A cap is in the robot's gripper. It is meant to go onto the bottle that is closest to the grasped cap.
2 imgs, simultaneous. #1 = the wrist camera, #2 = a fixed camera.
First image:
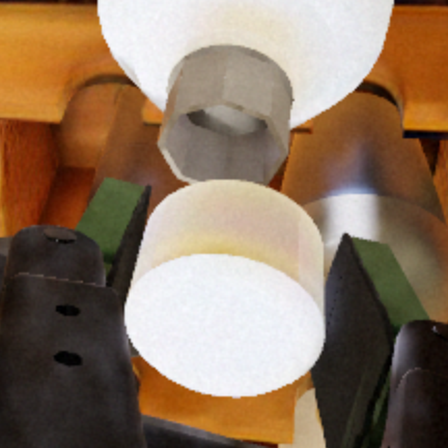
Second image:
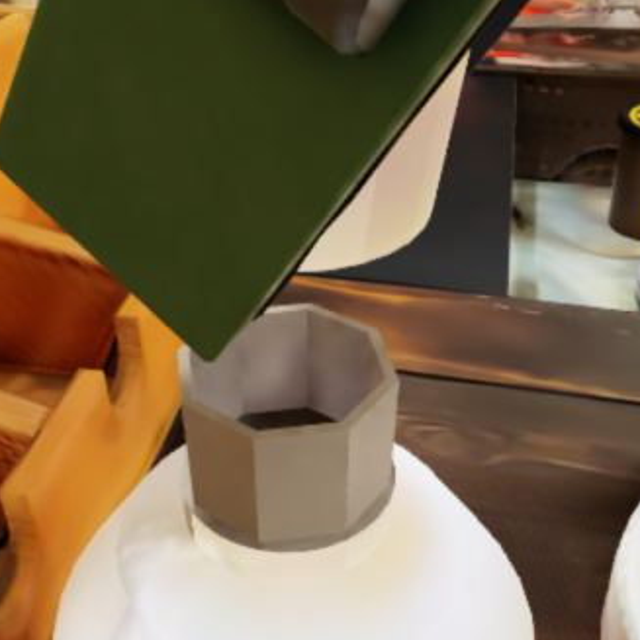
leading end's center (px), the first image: (232, 249)
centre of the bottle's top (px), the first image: (222, 149)
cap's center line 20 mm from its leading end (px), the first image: (222, 336)
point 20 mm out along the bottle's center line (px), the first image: (212, 221)
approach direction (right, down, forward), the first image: [0.13, -0.59, 0.79]
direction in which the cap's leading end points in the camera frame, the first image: [0.14, -0.49, 0.86]
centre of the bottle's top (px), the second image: (284, 364)
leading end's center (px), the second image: (263, 181)
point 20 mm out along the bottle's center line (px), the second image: (281, 215)
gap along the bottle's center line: 25.9 mm
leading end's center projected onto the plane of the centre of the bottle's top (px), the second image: (271, 386)
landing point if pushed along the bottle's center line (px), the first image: (243, 152)
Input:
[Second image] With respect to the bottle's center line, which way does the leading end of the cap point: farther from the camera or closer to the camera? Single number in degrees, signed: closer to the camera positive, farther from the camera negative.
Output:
-2
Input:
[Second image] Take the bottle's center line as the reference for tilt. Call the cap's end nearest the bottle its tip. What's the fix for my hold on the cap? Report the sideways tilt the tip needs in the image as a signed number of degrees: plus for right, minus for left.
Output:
7°
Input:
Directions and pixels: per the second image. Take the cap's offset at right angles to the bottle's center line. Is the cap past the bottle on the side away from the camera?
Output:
No
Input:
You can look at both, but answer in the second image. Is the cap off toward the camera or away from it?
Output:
toward
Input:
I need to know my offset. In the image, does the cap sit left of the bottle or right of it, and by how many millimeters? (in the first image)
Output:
Right of it, 4.4 mm
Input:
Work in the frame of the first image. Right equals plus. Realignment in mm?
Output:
-4.4 mm
